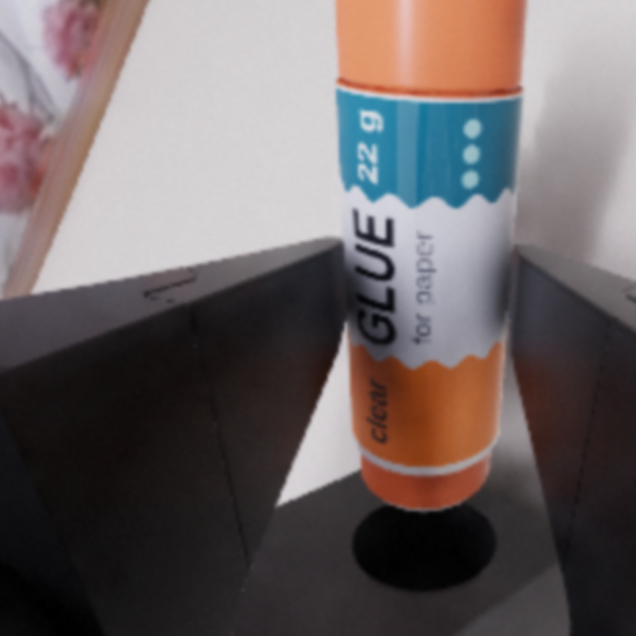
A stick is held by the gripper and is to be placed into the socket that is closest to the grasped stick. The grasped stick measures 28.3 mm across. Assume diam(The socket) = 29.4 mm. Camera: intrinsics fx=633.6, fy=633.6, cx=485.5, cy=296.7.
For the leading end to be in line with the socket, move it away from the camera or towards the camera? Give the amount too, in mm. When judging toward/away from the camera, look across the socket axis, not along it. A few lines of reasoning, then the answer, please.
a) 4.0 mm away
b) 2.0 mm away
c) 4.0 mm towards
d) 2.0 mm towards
Leading end at (425, 472), socket at (425, 538)
Gap along the axis ≈ 14.4 mm
Pushed straight in, it lands at (424, 532)
Its miss has a component of 6.2 px away from the camera
Scale that way ≈ 3.15 px/mm
Offset = 6.2 / 3.15 = 2.0 mm
Answer: d
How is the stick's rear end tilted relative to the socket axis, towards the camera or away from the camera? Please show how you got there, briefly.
If it were straight, the stick would be seen about 58° from end-on
It's seen about 49° from end-on
Its rear end leans 58 - 49 = 9° towards the camera, so its leading end points away from the camera
Answer: towards
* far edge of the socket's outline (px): (425, 496)
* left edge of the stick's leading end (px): (366, 472)
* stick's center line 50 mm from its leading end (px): (428, 239)
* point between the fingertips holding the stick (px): (443, 260)
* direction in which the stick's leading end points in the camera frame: [-0.05, 0.90, 0.43]
